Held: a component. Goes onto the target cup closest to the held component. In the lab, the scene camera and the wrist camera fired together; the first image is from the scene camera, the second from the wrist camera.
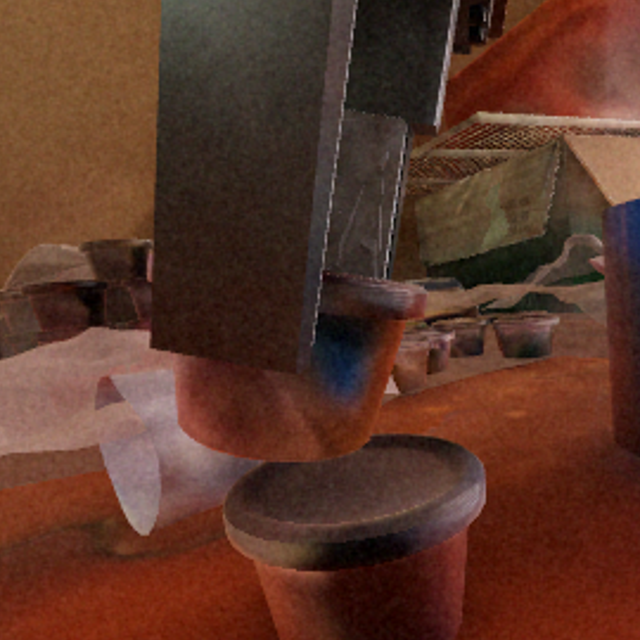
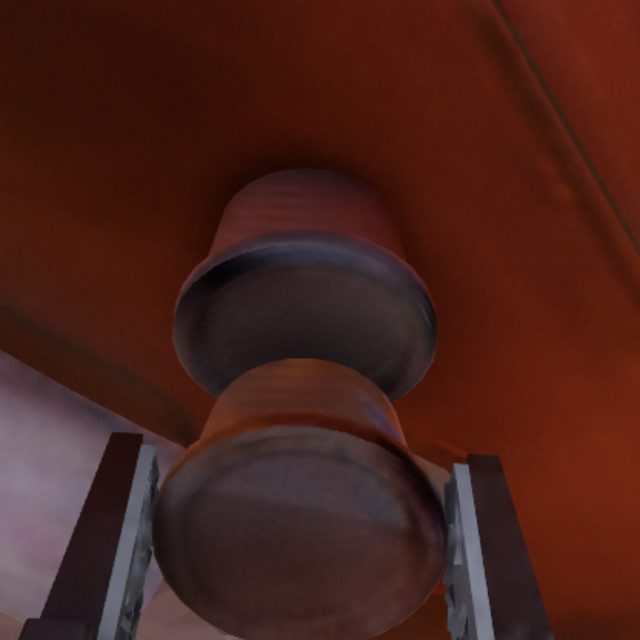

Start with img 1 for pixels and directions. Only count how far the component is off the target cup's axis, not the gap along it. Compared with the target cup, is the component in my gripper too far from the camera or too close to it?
It's too far from the camera.
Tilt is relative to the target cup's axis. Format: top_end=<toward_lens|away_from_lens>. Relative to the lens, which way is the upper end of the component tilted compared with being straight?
top_end=toward_lens
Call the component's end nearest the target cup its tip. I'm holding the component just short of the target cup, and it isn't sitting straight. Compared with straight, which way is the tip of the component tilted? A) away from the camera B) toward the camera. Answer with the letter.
A
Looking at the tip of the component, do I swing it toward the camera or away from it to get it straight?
Toward
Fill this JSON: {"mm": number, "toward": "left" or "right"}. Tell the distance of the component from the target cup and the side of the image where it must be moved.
{"mm": 11, "toward": "right"}
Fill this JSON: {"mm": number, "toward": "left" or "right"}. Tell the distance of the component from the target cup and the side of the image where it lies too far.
{"mm": 11, "toward": "left"}
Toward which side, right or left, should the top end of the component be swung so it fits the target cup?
left
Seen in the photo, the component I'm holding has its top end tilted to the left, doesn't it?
No
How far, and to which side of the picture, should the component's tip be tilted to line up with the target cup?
13.9° to the right
